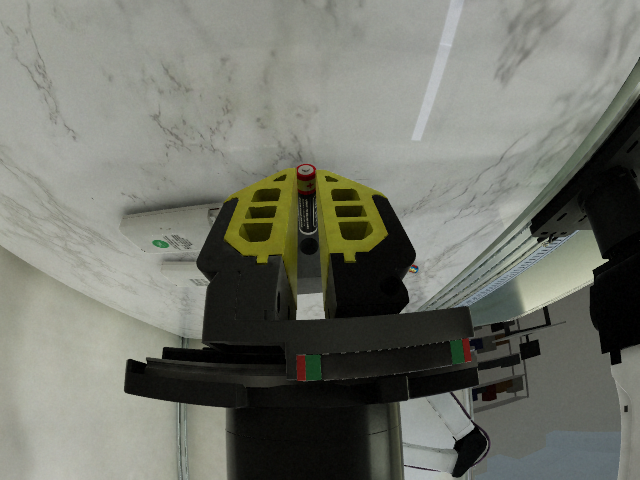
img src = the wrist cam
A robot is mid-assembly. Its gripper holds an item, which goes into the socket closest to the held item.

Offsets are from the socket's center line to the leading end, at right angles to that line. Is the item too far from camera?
Yes
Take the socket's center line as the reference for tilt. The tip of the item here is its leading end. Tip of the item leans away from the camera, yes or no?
No
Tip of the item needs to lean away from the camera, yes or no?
Yes
